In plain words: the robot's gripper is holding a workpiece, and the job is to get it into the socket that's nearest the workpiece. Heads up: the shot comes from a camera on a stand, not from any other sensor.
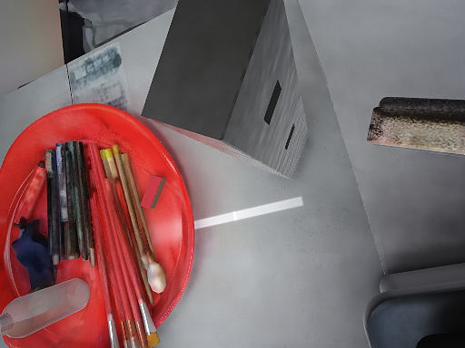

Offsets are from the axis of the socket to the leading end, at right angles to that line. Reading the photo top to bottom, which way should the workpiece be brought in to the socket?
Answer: Toward the bottom
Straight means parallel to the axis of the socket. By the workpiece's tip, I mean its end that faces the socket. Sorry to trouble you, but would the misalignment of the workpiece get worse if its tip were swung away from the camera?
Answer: Yes
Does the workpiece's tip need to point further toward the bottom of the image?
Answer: No
